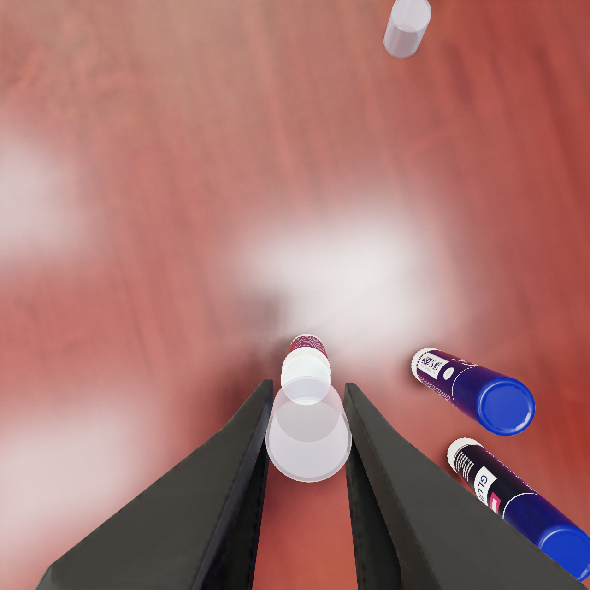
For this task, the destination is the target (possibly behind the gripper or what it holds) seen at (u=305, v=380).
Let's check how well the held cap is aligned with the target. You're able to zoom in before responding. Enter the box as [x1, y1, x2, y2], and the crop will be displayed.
[240, 340, 380, 480]
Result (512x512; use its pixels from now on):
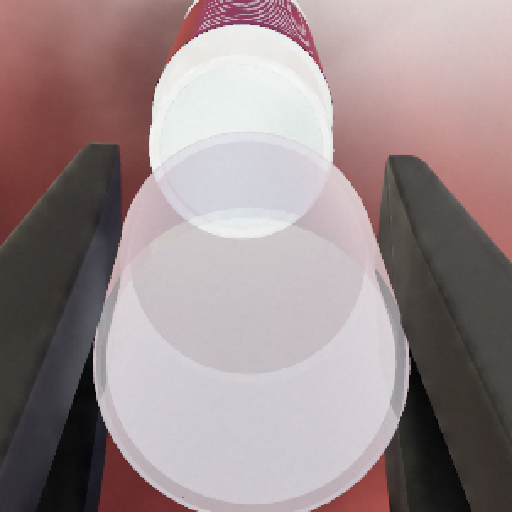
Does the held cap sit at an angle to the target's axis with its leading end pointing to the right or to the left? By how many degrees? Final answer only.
left, 0.9°
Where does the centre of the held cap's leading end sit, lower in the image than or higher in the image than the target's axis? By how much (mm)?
lower, 3.9 mm
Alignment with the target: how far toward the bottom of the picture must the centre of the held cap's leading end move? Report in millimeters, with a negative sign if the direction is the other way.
-3.9
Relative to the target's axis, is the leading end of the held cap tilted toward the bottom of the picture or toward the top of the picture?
up
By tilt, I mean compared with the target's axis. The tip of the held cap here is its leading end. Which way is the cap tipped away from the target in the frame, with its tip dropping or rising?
rising
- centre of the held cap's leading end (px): (247,257)
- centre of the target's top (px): (240,147)
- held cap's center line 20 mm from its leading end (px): (250,343)
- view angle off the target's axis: 12.9°
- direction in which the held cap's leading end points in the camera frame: [0.02, -0.02, 1.00]
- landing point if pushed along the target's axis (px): (248,180)
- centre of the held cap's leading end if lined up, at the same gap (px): (237,217)
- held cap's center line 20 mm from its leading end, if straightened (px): (246,334)
